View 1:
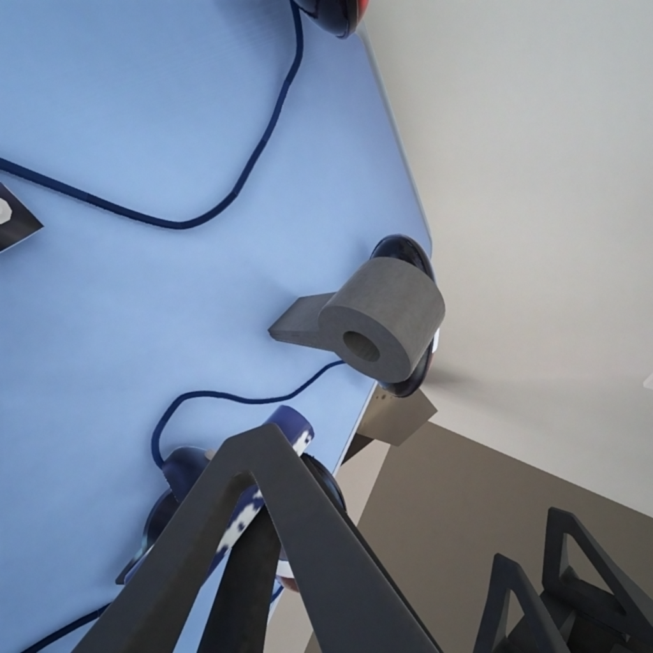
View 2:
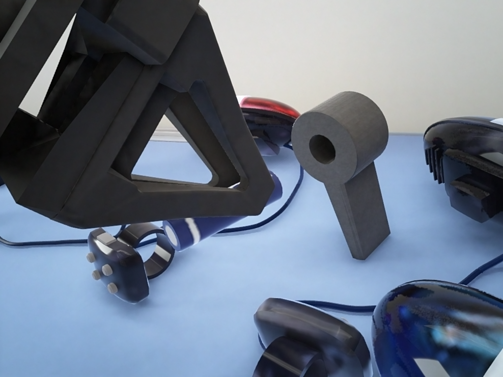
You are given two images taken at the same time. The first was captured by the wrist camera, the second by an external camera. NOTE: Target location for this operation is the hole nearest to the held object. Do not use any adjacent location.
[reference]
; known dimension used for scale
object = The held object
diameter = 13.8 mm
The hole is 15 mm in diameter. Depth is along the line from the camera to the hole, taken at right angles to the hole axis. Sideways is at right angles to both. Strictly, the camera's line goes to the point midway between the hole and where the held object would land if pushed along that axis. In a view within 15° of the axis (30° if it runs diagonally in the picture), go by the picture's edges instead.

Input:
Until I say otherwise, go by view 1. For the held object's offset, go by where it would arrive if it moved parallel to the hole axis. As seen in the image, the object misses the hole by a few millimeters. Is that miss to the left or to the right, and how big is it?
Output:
To the left, 2 mm
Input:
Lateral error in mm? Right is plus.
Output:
-2 mm
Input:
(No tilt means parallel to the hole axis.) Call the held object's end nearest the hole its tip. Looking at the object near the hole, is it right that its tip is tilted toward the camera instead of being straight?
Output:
No
